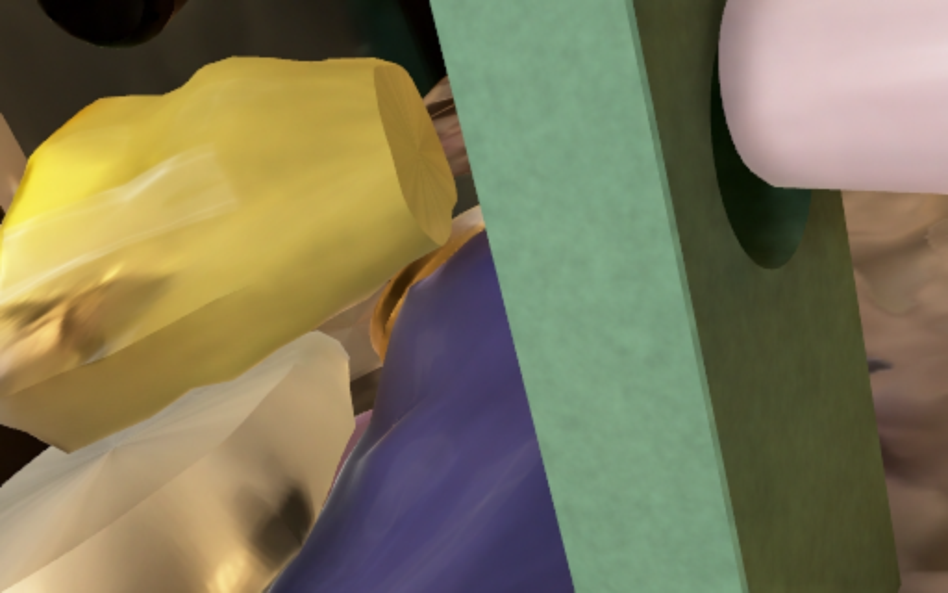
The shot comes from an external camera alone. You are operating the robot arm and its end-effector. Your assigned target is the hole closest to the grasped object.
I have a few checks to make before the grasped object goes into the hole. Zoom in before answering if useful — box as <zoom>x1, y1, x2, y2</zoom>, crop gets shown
<zoom>538, 0, 948, 410</zoom>
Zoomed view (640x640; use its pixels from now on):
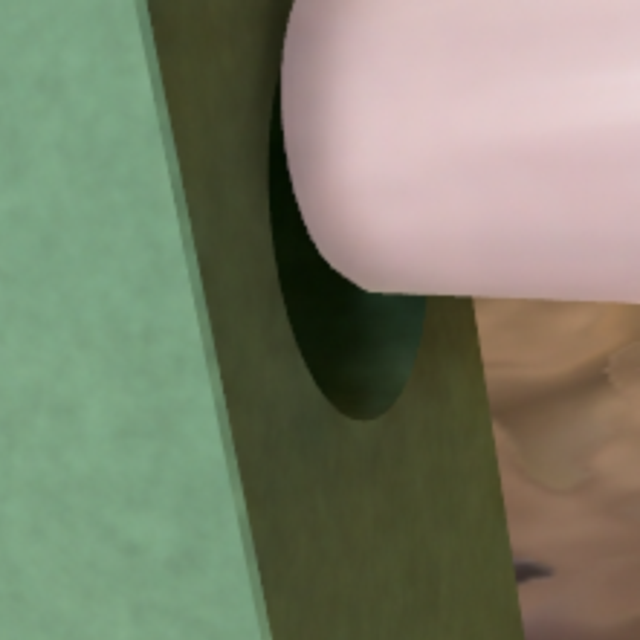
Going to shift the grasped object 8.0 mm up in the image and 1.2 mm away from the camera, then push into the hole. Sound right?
No. That move goes the wrong way. Shift the grasped object 8.0 mm down in the image and 1.2 mm away from the camera. Then push it straight in.
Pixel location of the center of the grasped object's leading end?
(346, 122)
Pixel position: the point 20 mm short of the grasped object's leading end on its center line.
(579, 90)
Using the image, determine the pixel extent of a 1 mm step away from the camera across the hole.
4.2
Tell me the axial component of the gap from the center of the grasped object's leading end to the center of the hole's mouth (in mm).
0.3 mm
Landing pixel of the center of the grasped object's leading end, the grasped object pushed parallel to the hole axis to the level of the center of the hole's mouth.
(342, 122)
